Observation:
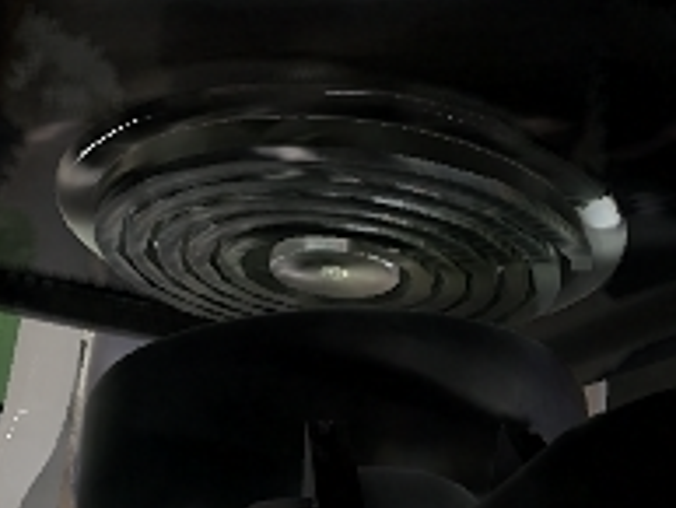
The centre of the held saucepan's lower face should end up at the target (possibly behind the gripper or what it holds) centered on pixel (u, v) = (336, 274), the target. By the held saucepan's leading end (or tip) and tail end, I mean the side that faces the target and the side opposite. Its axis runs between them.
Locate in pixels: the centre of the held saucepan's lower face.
(334, 396)
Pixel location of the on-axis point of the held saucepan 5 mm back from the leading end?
(334, 408)
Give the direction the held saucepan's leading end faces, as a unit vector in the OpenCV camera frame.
[0.01, -0.93, 0.37]
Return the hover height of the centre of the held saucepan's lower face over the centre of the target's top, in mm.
43.4 mm
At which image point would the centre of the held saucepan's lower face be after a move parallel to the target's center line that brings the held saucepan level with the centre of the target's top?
(346, 287)
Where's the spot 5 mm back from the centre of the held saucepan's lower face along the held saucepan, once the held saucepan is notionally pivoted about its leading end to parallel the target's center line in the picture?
(333, 409)
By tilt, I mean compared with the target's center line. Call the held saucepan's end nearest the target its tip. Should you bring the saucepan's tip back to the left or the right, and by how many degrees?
The right, 7.5°
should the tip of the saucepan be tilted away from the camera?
no
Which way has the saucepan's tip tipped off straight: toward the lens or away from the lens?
Away from the lens, by 5.7°.
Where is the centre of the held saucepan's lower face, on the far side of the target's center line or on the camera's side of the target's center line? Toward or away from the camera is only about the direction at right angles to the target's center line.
far side
